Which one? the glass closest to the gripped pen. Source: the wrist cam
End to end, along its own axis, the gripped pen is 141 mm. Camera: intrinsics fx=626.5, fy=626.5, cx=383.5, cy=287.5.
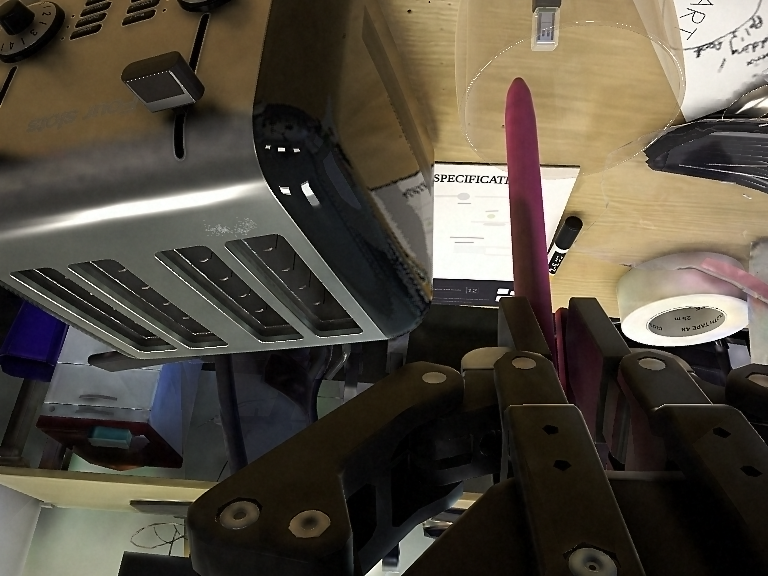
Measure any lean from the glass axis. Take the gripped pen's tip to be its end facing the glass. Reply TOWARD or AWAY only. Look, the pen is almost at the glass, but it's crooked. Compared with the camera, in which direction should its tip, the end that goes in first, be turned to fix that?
AWAY
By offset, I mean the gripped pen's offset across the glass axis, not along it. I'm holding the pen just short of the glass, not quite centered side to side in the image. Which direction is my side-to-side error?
Leftward.
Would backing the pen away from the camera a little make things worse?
No
